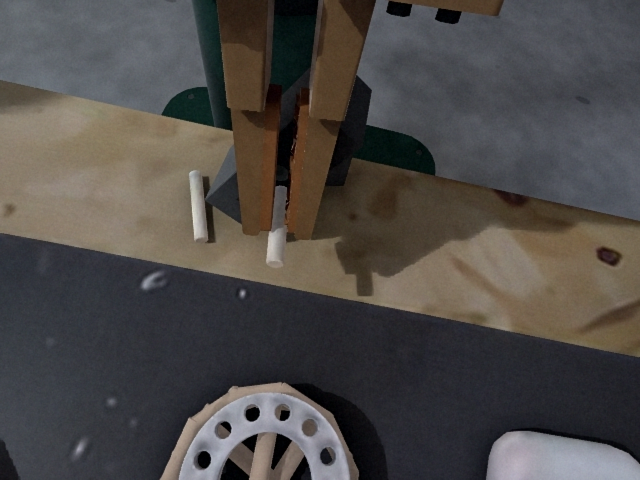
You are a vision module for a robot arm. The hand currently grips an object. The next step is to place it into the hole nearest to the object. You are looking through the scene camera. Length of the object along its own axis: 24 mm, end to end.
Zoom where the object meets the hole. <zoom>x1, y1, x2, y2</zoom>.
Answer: <zoom>160, 120, 330, 290</zoom>
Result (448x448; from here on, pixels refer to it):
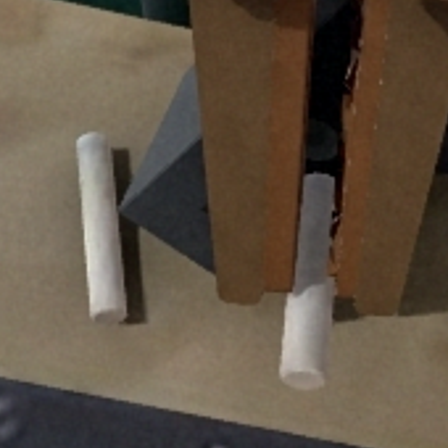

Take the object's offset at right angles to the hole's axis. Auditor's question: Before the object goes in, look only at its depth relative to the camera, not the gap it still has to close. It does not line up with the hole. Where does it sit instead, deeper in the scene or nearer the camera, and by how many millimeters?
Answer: Deeper in the scene, 3.0 mm

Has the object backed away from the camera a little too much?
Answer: Yes

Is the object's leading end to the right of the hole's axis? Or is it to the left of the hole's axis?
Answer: right

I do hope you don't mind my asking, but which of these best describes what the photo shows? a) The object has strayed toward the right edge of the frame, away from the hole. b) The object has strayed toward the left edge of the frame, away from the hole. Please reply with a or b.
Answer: a

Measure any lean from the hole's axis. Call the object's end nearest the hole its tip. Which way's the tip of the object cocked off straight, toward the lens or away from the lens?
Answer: Toward

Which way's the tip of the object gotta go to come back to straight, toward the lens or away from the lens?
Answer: Away

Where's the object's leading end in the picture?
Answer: (319, 184)

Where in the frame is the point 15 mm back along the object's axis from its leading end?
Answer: (309, 304)

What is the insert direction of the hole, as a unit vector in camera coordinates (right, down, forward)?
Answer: [0.17, -0.77, 0.62]

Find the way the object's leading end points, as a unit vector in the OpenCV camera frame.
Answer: [0.02, -0.88, 0.48]

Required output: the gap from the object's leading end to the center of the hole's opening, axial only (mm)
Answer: 3.1 mm

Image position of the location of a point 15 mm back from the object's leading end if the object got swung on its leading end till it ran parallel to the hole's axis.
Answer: (284, 288)

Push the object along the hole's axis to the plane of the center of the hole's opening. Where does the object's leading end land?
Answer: (325, 165)
